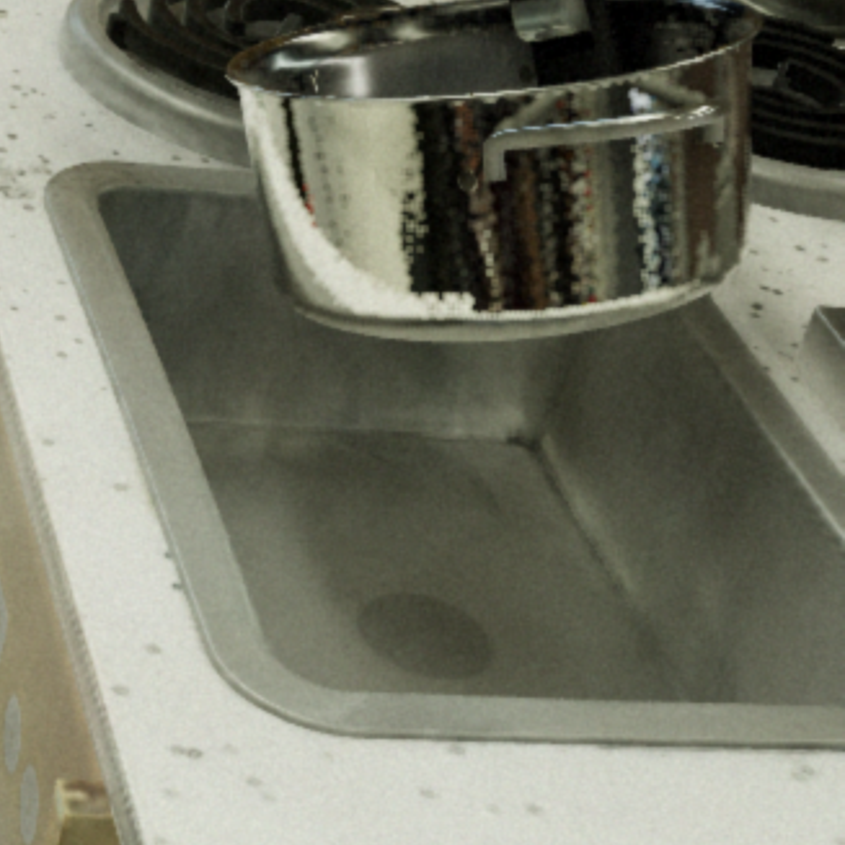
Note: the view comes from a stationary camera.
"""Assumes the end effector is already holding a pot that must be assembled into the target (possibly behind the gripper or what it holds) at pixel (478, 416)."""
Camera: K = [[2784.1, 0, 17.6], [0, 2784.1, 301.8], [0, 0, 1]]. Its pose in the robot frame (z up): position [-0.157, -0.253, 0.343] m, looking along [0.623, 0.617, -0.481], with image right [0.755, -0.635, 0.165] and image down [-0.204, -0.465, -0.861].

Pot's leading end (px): (509, 286)
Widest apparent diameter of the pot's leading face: 422 px
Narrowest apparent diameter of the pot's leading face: 110 px
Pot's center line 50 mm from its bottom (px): (493, 91)
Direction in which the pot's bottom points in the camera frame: [0.12, 0.96, 0.25]
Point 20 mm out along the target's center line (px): (497, 348)
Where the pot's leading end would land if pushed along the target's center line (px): (480, 383)
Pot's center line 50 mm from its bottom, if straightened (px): (560, 107)
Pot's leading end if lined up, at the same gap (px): (506, 318)
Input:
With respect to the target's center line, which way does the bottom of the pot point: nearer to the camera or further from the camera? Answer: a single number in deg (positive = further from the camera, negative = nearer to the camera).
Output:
-10
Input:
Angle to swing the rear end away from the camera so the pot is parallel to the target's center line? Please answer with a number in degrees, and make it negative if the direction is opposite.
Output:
-10
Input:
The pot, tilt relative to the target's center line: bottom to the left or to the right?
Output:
Right
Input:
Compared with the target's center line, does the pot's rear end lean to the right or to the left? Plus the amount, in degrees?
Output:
Left, 20°
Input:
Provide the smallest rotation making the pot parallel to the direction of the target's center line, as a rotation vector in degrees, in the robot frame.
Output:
[22, 3, 0]
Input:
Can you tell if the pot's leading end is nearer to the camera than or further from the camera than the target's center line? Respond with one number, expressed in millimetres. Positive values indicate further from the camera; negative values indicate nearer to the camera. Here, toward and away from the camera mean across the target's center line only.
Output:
17.5
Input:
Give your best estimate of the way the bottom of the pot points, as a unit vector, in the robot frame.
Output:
[0.06, -0.37, -0.93]
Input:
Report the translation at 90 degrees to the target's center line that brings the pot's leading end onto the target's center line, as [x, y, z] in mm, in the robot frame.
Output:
[-13.6, -11.0, 0.0]
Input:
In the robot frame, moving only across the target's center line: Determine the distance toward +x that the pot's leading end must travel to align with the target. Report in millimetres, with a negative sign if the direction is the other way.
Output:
-13.6
